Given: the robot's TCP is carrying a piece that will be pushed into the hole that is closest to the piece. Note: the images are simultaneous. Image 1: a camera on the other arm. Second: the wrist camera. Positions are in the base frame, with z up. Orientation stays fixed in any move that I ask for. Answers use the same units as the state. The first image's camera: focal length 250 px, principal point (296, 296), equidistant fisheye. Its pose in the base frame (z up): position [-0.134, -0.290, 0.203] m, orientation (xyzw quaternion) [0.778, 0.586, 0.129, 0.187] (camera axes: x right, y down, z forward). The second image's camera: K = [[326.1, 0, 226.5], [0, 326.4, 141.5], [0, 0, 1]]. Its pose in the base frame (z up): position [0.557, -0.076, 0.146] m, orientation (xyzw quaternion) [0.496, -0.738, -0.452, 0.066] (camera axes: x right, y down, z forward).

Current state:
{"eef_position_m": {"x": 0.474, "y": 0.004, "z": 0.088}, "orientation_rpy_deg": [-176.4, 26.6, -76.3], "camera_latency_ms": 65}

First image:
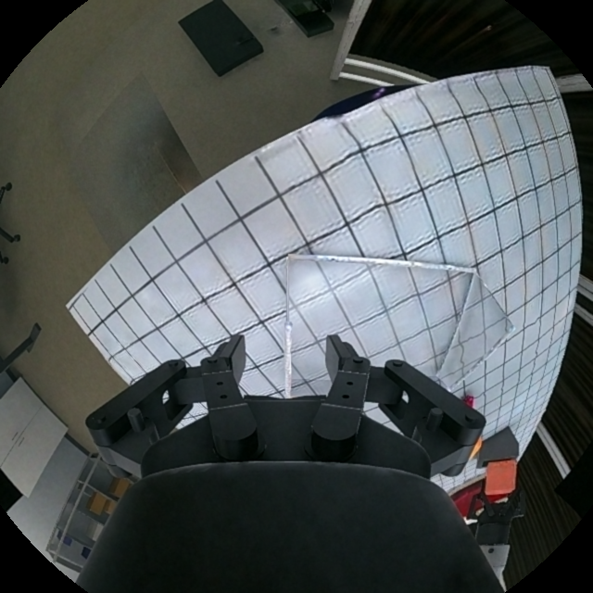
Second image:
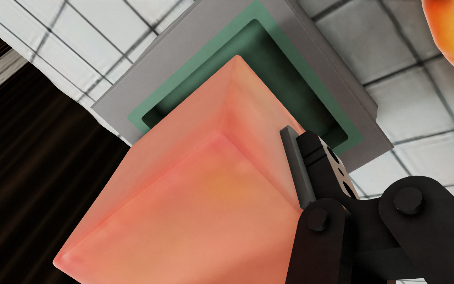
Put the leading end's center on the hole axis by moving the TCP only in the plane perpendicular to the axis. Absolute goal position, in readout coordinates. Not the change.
{"x": 0.481, "y": -0.005, "z": 0.082}
